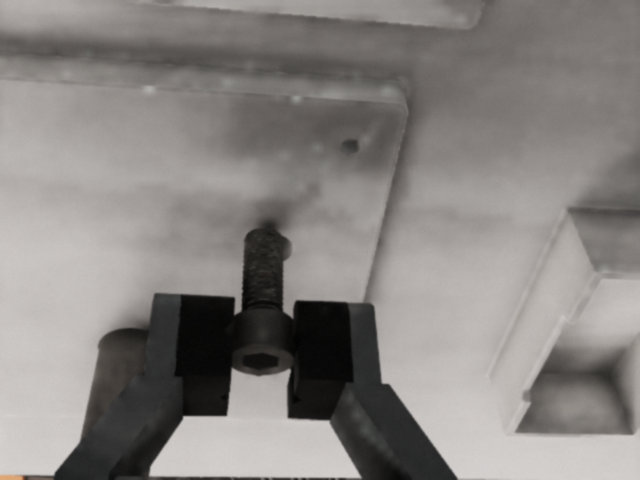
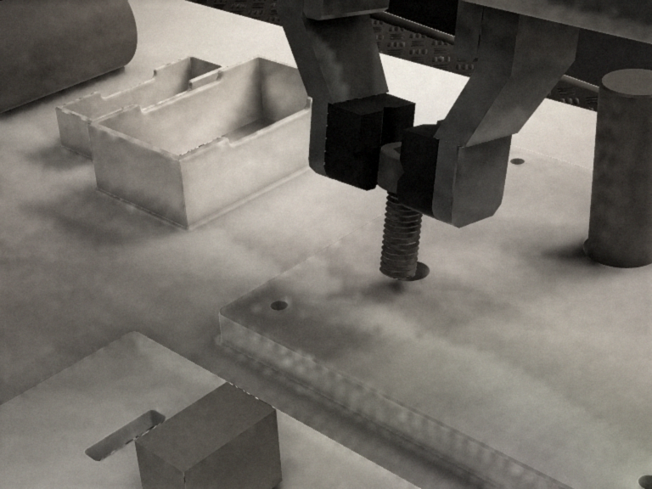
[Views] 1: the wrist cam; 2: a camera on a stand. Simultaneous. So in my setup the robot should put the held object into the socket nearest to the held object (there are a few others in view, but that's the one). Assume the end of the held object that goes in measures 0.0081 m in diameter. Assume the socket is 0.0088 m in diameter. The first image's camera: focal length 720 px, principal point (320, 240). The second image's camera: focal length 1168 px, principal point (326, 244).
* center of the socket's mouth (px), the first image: (272, 249)
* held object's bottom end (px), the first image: (263, 238)
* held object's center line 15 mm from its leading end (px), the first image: (262, 300)
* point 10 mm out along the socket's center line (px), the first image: (272, 283)
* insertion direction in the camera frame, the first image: [-0.05, -0.70, 0.71]
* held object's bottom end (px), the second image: (397, 272)
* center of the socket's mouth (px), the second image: (409, 270)
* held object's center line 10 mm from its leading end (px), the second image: (402, 230)
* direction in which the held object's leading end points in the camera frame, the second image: [-0.07, 0.92, 0.38]
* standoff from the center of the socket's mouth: 3.7 mm
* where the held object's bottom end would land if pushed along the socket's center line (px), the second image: (397, 286)
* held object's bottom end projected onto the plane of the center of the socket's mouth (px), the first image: (264, 226)
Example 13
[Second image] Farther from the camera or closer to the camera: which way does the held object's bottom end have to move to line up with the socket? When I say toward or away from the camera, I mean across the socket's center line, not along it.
farther
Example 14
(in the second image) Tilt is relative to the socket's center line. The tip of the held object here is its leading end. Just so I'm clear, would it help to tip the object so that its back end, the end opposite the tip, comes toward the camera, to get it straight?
Yes
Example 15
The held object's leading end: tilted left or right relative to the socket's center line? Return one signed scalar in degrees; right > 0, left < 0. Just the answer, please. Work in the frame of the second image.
-7
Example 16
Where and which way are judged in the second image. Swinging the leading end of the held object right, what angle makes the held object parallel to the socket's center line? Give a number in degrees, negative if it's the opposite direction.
+7
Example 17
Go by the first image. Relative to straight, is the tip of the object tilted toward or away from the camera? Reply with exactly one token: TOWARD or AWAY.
TOWARD
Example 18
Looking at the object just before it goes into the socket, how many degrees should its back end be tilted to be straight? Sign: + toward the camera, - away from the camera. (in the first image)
+10°
